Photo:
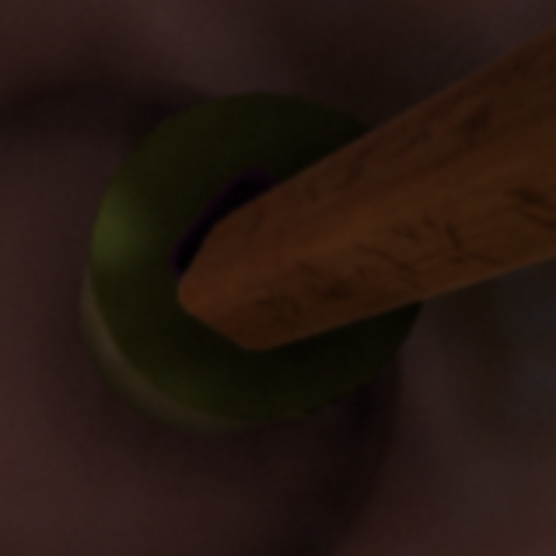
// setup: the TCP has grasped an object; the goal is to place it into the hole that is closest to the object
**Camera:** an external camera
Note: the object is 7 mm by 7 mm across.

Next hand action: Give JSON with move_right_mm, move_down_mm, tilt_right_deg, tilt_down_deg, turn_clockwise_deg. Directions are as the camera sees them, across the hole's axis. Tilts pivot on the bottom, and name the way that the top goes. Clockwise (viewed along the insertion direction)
{"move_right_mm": 1.9, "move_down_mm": -2.7, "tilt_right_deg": -15, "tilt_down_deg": 3, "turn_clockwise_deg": 10}
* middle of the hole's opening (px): (257, 254)
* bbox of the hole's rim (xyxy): [164, 164, 353, 345]
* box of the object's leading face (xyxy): [165, 210, 311, 361]
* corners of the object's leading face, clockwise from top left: (219, 210), (311, 269), (258, 361), (165, 301)
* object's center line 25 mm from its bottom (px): (456, 188)
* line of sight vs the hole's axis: 11°
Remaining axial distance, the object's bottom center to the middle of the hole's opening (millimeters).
Can't tell exactly from nearly end-on: probably 1 to 12 mm. A side view would help.
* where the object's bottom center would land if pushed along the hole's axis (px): (228, 295)
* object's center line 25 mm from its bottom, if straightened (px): (308, 215)
